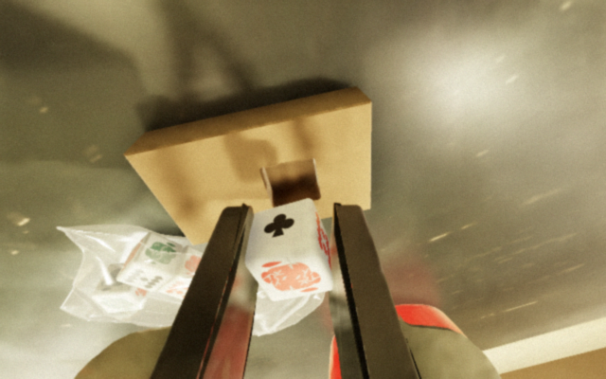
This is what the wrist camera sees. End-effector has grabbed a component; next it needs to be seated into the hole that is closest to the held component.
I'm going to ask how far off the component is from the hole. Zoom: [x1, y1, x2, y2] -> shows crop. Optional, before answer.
[190, 159, 410, 379]
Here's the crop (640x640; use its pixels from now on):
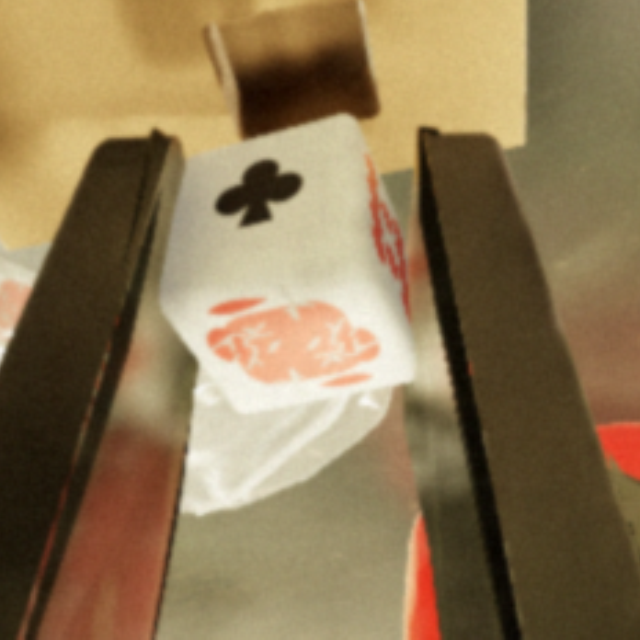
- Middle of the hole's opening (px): (296, 73)
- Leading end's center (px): (298, 194)
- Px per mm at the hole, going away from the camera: 7.2
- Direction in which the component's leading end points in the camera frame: [0.00, -0.56, 0.83]
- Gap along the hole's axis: 17.7 mm
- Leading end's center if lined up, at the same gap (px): (311, 190)
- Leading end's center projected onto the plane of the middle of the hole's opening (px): (286, 77)
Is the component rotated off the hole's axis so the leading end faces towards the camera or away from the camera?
Away
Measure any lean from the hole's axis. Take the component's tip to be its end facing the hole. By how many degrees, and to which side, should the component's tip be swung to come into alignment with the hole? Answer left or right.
6.3 degrees, left
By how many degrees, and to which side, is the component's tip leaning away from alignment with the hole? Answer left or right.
6.3 degrees, right
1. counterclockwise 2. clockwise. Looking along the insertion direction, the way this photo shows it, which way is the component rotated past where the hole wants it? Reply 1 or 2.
1
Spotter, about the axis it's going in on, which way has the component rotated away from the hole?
Counterclockwise
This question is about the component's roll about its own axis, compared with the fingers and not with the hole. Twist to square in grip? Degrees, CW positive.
+19.5°
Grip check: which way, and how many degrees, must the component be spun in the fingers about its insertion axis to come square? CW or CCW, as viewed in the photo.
CW 19.5°
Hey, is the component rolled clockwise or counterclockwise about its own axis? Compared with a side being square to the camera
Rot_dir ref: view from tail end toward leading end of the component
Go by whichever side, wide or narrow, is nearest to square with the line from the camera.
Counterclockwise
